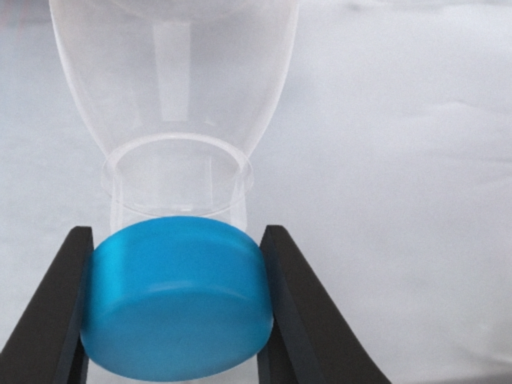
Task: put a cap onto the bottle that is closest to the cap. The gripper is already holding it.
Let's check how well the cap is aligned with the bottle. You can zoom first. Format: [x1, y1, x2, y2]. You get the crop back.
[30, 114, 300, 384]
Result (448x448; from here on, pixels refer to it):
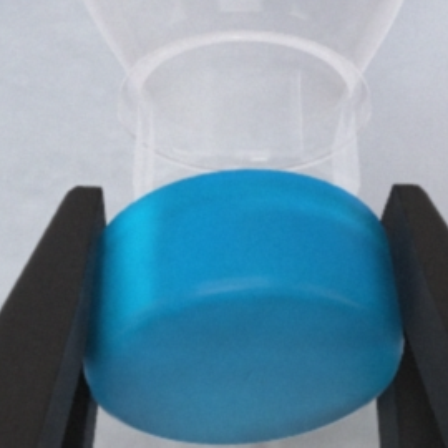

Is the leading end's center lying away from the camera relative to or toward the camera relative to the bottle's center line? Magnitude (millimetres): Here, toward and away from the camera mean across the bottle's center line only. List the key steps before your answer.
Leading end at [244, 264], bottle at [247, 204]
Gap along the axis ≈ 7.5 mm
Pushed straight on, it lands at [244, 204]
Its miss has a component of 0.3 px toward the camera
Scale that way ≈ 3.87 px/mm
Offset = 0.3 / 3.87 = 0.1 mm
Answer: toward, 0.1 mm

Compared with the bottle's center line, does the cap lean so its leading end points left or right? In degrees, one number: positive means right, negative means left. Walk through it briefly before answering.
Leading end at [244, 264]
10 mm back along its center line: [247, 342]
If it were straight, that would be at [244, 351]
The difference has a component of 3.5 px right
At about 9.6 px/mm, that's 3.5 / 9.6 = 0.4 mm
Its tail end leans asin(0.4 / 10) = 2° that way, so its leading end points left
Answer: -2

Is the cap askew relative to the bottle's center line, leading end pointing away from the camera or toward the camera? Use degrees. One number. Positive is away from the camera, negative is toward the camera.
13
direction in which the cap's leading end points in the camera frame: [-0.14, -0.71, 0.69]
